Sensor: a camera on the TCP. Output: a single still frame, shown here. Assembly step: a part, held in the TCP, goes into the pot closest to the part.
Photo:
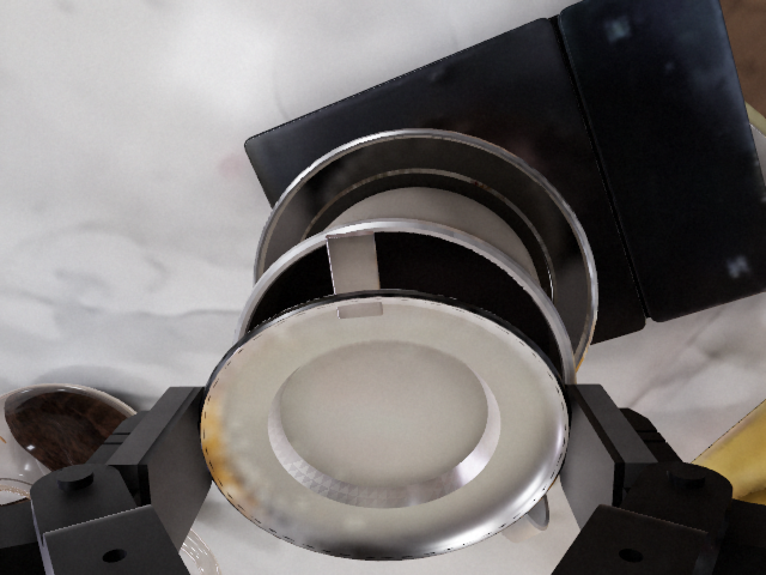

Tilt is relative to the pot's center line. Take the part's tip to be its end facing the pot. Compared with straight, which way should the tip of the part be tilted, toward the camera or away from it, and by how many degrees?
Away from the camera, 11°
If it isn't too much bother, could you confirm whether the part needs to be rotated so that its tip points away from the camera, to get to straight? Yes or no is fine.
Yes
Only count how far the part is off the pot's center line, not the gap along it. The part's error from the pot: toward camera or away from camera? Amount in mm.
Away from camera, 1.2 mm.
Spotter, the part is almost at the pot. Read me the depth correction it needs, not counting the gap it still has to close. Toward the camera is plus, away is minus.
+1.2 mm
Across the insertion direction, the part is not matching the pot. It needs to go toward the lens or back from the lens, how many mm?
Toward the lens, 1.2 mm.
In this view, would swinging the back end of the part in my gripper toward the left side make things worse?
No
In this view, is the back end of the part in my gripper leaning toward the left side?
No
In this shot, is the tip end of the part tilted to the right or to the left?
It's tilted to the left.
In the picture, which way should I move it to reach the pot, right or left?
right
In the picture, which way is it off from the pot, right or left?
left
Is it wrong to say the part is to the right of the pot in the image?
Yes
